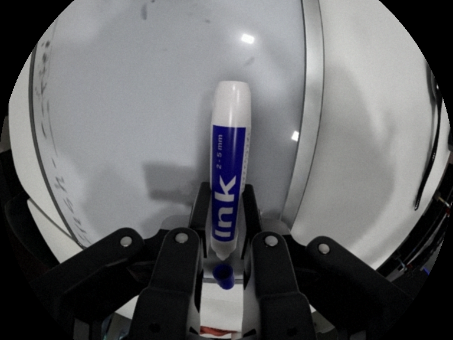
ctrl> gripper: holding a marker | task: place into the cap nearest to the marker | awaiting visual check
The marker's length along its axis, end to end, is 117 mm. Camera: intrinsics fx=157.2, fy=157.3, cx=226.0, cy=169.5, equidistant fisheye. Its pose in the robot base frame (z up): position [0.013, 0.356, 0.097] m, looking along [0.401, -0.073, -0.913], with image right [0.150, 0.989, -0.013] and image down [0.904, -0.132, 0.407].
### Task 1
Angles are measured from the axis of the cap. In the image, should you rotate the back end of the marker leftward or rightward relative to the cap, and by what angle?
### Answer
Leftward, 11.0°

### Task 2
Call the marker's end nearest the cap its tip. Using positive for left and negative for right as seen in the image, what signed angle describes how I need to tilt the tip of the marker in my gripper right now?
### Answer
-11.0°

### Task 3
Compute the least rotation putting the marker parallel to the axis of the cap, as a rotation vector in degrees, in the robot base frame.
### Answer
[0, -1, 12]

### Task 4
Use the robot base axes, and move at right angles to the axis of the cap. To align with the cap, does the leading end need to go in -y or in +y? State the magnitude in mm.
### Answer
-y, 4 mm

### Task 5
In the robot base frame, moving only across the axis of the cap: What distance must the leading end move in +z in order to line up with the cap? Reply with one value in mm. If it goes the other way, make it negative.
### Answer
1

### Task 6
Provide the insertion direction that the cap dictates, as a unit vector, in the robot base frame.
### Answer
[1.00, 0.00, 0.00]

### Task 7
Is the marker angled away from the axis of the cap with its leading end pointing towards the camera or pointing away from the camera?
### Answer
away

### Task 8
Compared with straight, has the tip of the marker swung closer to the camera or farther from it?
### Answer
farther
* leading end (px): (222,258)
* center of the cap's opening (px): (222,271)
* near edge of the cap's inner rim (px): (225,278)
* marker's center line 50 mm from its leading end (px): (226,210)
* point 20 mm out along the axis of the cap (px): (218,260)
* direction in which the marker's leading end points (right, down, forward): [-0.05, 0.91, 0.42]
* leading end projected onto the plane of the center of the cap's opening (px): (226,271)
